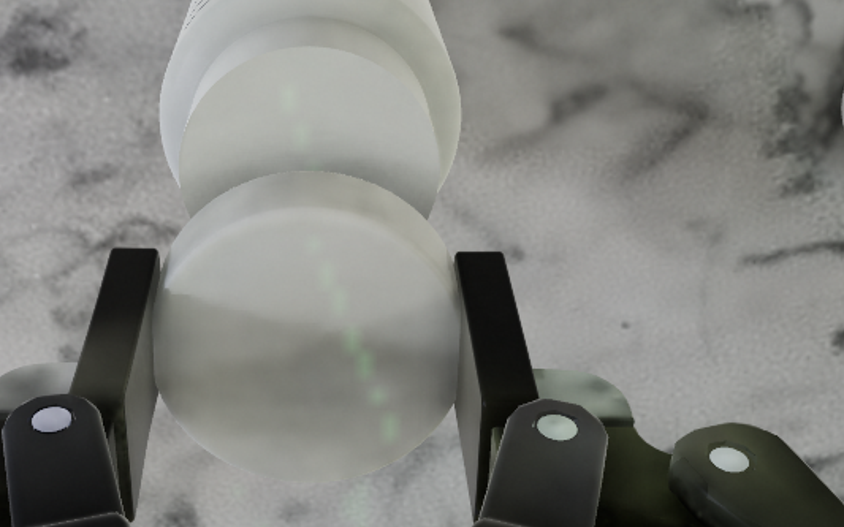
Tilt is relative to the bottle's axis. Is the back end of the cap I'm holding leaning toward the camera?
No.
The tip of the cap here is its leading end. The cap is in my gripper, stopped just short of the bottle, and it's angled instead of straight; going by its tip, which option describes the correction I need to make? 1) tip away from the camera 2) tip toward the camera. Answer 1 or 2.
1
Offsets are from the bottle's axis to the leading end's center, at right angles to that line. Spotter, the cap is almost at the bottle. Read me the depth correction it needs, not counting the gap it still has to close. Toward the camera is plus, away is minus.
+19.3 mm
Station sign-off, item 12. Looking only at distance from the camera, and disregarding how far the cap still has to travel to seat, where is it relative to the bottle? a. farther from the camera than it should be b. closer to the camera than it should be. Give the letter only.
a
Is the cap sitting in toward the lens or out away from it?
out
